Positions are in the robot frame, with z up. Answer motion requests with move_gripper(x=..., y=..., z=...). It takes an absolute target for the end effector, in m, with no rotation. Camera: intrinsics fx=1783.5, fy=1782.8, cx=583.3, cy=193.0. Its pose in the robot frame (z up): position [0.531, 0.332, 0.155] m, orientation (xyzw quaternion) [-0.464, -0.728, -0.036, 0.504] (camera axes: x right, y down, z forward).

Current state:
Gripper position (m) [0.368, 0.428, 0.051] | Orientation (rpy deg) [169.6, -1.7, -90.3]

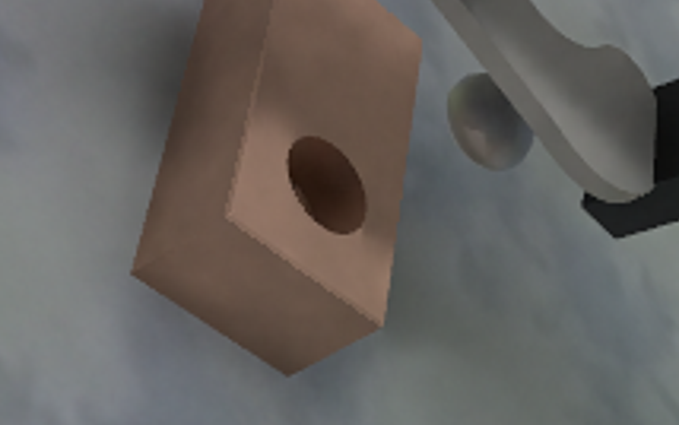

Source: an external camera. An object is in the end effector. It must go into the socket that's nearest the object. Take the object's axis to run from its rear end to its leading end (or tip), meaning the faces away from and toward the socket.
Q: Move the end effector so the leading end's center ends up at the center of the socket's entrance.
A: move_gripper(x=0.365, y=0.426, z=0.028)
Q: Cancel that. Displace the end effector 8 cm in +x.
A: move_gripper(x=0.448, y=0.428, z=0.051)
